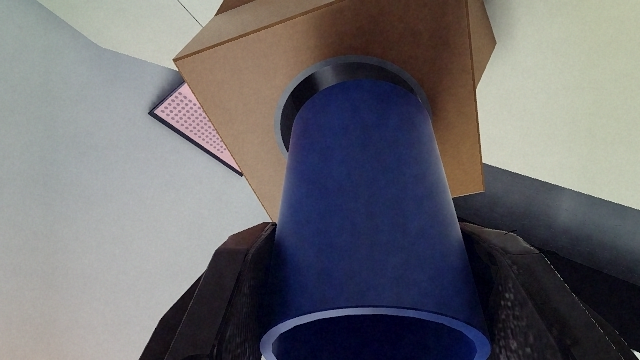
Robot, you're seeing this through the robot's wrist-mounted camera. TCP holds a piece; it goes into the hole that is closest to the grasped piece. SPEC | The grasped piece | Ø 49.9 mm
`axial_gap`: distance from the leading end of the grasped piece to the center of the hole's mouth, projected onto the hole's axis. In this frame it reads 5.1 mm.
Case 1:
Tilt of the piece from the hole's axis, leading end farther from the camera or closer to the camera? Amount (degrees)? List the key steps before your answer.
If it were straight, the piece would be seen about 34° from end-on
It's seen about 40° from end-on
Its rear end leans 40 - 34 = 6° farther from the camera, so its leading end points closer to the camera
=> closer, 6°
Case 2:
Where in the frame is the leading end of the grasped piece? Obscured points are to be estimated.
(360, 140)
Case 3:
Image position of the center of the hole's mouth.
(351, 132)
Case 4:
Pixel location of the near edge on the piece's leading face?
(360, 78)
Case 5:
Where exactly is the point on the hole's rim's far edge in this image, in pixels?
(352, 186)
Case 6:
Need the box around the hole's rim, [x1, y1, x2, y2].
[280, 62, 425, 186]
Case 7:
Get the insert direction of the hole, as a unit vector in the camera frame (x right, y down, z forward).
[0.07, -0.64, 0.76]
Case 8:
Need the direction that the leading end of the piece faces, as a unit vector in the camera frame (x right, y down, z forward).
[0.04, -0.72, 0.69]
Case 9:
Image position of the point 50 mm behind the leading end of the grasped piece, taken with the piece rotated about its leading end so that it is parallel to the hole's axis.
(363, 249)
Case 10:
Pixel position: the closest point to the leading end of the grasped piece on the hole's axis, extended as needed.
(351, 139)
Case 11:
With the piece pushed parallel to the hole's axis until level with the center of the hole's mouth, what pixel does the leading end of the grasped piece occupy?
(360, 132)
